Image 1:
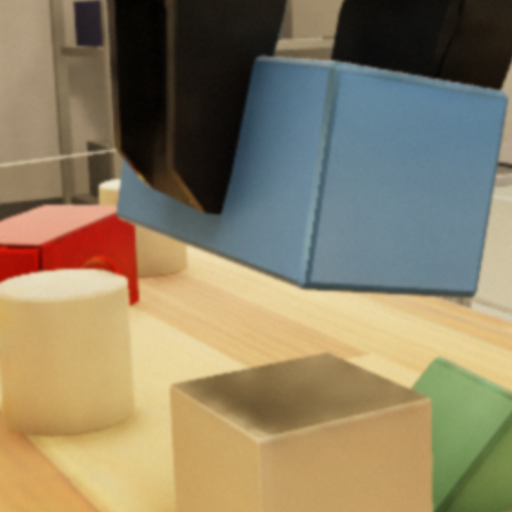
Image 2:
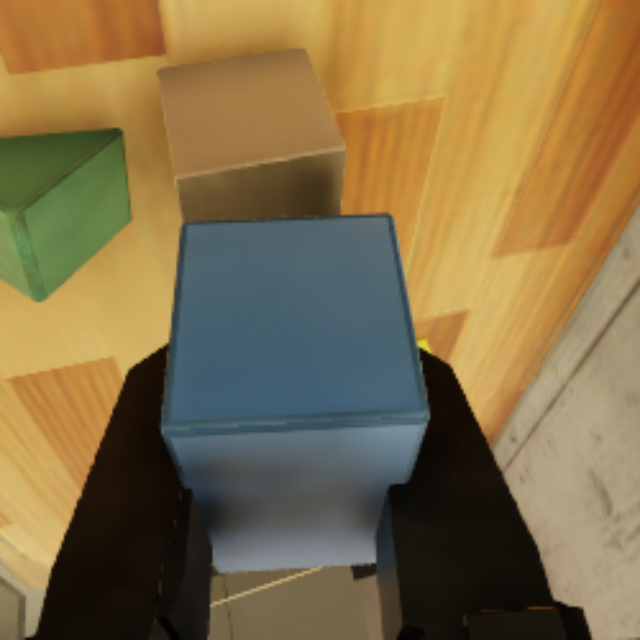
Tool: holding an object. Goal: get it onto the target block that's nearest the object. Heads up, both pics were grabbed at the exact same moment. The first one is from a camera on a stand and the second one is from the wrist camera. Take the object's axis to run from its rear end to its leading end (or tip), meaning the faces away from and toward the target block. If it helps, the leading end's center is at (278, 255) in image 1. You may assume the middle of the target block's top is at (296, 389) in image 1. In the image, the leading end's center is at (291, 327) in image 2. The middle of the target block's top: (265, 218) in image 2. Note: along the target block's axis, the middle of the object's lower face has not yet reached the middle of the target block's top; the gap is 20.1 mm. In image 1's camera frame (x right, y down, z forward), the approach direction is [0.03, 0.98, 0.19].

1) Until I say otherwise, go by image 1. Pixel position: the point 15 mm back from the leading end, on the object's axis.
(292, 157)
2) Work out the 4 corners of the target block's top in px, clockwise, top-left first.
(164, 382), (327, 349), (436, 396), (257, 439)
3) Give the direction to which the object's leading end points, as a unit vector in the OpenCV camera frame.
[-0.14, 0.98, 0.10]
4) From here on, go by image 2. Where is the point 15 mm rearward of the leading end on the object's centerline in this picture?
(295, 416)
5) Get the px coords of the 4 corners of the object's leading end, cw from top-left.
(179, 217), (394, 209), (365, 400), (221, 408)
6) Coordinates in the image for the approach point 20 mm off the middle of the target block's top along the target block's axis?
(291, 313)
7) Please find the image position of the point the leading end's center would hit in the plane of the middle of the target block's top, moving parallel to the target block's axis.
(266, 232)
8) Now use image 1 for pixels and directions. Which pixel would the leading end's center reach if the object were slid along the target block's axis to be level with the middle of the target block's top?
(282, 382)
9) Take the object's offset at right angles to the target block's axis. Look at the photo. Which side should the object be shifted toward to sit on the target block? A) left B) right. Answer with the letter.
B
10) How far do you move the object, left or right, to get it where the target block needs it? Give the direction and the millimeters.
2.1 mm right
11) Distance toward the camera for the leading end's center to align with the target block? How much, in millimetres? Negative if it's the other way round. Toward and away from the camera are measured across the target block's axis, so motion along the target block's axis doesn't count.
3.8
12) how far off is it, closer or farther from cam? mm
farther, 3.8 mm
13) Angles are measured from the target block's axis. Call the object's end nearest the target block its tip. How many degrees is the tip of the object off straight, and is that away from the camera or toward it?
5.0°, toward the camera
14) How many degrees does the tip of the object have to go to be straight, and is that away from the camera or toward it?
5.0°, away from the camera
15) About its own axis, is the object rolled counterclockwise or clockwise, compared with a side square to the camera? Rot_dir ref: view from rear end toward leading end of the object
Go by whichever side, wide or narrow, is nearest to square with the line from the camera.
counterclockwise
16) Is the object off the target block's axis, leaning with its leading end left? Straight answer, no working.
yes
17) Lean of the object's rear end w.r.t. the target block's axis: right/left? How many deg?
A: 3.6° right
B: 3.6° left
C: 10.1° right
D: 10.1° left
C
